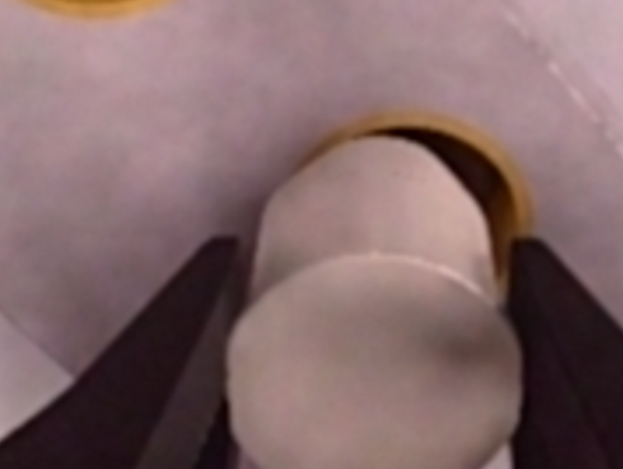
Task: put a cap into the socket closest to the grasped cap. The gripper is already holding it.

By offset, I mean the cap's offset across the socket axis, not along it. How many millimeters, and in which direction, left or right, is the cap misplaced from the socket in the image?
3.5 mm, left
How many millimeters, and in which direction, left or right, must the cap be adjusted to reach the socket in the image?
3.5 mm, right
